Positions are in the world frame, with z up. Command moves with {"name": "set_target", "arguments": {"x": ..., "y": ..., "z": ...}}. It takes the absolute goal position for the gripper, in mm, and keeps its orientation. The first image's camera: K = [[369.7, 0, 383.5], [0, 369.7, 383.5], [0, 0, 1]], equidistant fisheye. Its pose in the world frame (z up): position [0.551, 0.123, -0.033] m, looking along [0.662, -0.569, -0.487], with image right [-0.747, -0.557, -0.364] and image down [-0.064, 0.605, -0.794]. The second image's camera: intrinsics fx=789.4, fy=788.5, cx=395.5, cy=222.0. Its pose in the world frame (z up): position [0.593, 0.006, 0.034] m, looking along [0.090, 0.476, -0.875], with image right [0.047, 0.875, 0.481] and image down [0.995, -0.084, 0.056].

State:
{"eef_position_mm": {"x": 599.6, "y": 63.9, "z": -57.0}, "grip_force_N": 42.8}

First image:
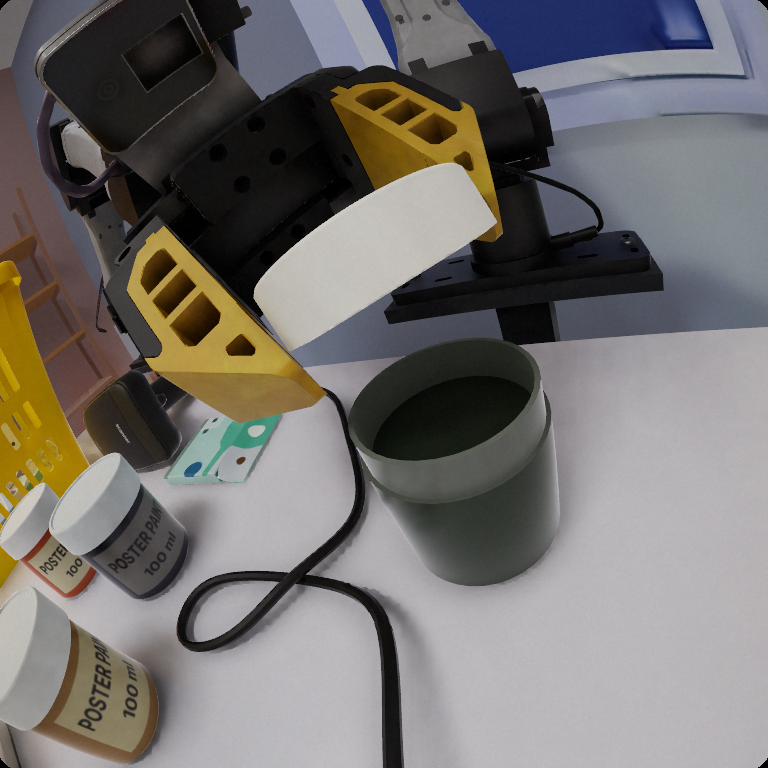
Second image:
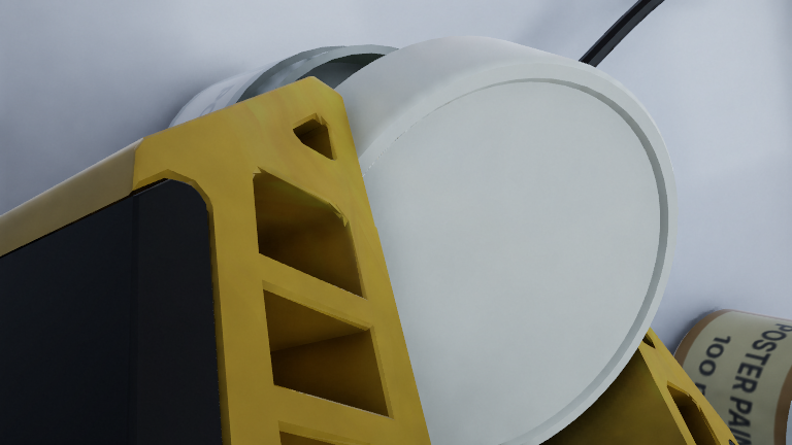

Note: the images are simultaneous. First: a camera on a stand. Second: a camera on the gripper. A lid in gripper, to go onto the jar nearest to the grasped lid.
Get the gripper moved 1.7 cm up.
{"name": "set_target", "arguments": {"x": 599.6, "y": 63.9, "z": -40.0}}

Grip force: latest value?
42.8 N
